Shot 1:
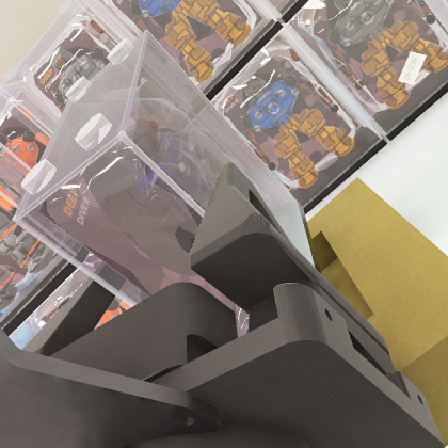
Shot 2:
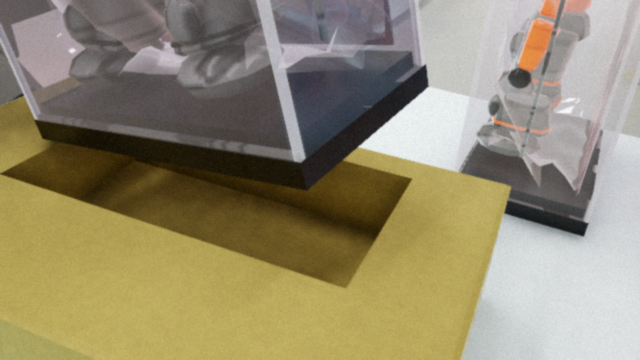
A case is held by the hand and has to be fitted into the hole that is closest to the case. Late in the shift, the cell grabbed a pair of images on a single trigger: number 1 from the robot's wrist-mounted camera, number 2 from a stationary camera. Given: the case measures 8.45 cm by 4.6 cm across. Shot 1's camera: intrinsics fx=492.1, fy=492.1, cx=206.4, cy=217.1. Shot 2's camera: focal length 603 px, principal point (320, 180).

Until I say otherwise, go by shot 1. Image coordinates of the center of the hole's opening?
(304, 297)

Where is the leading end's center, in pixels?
(275, 288)

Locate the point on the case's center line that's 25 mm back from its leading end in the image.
(243, 257)

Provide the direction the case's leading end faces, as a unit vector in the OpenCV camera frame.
[0.63, 0.60, 0.49]

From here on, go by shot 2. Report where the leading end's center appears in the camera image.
(222, 114)

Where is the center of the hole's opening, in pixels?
(214, 176)

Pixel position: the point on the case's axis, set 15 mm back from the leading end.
(205, 53)

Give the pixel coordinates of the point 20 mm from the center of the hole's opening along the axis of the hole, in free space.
(213, 98)

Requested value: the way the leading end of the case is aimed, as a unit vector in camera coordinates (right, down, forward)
[0.19, 0.86, 0.47]

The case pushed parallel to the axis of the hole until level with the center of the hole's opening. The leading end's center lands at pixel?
(223, 165)

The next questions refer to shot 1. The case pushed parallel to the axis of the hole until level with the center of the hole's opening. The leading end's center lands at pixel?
(295, 306)

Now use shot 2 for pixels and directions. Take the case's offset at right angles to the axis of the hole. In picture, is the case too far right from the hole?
Yes

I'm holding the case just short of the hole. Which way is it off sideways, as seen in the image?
Right.

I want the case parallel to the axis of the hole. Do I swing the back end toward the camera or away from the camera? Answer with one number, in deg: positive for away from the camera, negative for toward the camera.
-4

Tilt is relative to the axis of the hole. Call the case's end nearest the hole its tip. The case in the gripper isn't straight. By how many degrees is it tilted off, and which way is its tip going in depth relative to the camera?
4°, tip toward the camera

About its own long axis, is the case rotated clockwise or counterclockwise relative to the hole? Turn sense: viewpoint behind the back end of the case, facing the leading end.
clockwise

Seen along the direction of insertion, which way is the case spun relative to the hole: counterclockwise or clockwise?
It's spun clockwise.

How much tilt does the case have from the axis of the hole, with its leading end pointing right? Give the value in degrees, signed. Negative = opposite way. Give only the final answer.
15

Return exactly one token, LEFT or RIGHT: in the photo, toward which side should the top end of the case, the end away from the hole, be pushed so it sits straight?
RIGHT

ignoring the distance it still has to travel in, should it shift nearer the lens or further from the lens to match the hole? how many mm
nearer the lens, 5.4 mm

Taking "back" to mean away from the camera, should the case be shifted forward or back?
forward

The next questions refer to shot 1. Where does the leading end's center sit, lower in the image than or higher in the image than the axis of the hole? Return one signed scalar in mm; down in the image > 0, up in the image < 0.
5.8

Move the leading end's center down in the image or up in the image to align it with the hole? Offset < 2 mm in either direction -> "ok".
up
